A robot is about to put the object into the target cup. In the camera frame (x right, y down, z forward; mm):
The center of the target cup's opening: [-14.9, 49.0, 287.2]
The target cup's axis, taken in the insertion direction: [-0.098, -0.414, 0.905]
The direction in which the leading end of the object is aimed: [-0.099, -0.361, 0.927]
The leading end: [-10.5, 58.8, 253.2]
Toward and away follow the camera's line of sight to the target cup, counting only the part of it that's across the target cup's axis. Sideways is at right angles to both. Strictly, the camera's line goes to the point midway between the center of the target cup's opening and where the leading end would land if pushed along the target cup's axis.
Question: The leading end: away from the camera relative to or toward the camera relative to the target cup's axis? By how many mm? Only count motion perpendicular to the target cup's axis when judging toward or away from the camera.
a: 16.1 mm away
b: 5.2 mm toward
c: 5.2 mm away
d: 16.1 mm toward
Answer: b
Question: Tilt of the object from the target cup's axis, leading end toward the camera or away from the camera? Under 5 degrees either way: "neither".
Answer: neither
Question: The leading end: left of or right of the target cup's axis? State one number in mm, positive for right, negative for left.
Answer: 1.2
